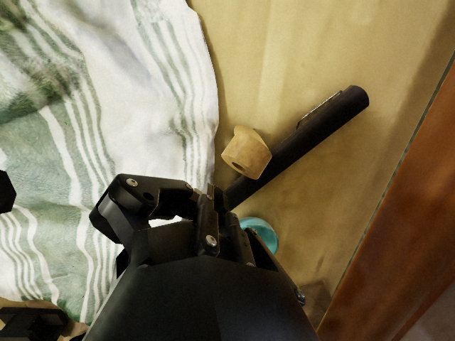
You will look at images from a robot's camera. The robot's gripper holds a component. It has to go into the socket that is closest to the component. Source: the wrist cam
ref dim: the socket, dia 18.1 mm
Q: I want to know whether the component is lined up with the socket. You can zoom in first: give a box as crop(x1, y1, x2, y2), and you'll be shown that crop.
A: crop(170, 130, 270, 230)
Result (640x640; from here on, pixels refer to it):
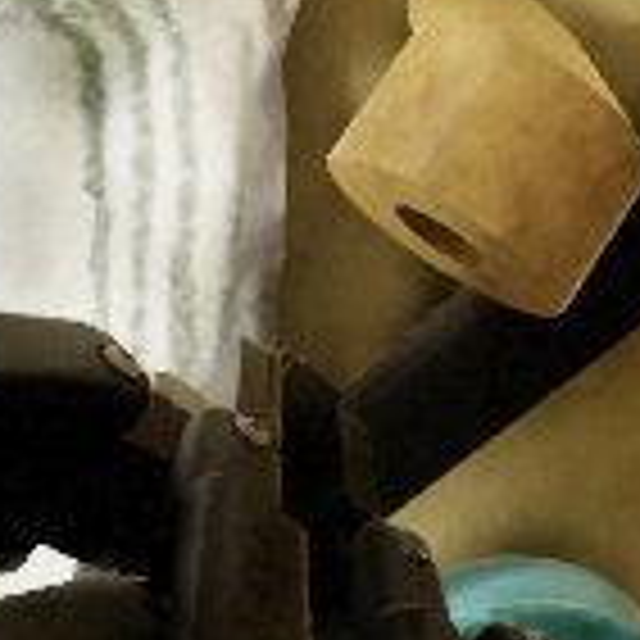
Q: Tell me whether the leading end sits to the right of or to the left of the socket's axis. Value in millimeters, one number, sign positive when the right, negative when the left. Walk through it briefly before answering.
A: Leading end at (308, 369), socket at (442, 238)
Gap along the axis ≈ 28.3 mm
Pushed straight in, it lands at (408, 221)
Its miss has a component of 37.8 px to the left
Scale that way ≈ 6.32 px/mm
Offset = 37.8 / 6.32 = 6.0 mm
So: -6.0
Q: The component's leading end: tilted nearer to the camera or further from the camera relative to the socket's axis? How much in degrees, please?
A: Further, 6°
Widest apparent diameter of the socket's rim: 115 px
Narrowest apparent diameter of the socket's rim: 25 px
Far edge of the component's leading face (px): (305, 375)
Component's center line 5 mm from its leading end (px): (291, 395)
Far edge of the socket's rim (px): (434, 248)
